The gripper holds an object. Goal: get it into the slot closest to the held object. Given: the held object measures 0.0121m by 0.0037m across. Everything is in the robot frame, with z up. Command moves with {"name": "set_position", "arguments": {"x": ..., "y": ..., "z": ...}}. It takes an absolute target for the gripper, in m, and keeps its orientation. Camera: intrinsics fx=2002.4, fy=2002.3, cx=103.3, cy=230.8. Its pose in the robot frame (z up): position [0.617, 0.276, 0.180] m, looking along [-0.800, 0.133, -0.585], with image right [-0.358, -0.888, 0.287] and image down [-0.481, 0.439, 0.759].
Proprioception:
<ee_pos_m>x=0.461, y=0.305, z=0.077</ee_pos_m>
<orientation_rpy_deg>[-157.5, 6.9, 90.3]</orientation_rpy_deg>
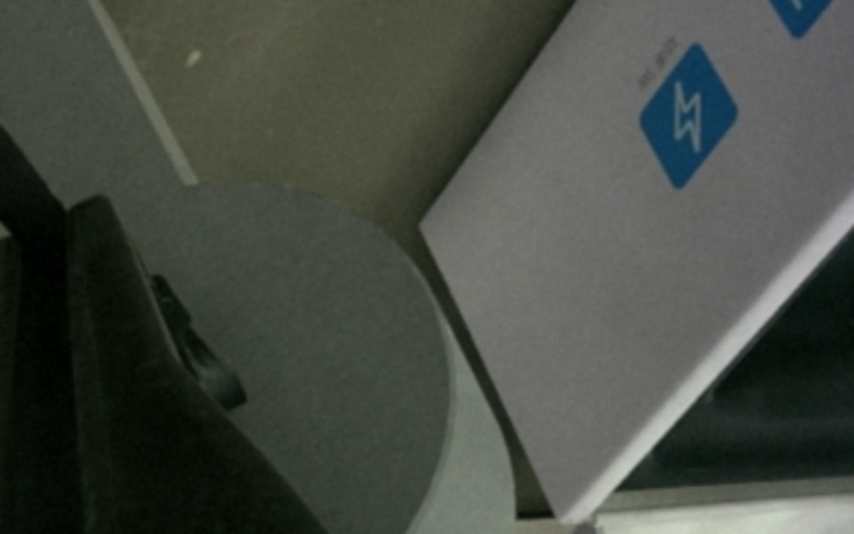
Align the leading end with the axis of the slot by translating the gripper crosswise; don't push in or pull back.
{"name": "set_position", "arguments": {"x": 0.461, "y": 0.305, "z": 0.077}}
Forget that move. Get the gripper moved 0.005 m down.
{"name": "set_position", "arguments": {"x": 0.461, "y": 0.305, "z": 0.072}}
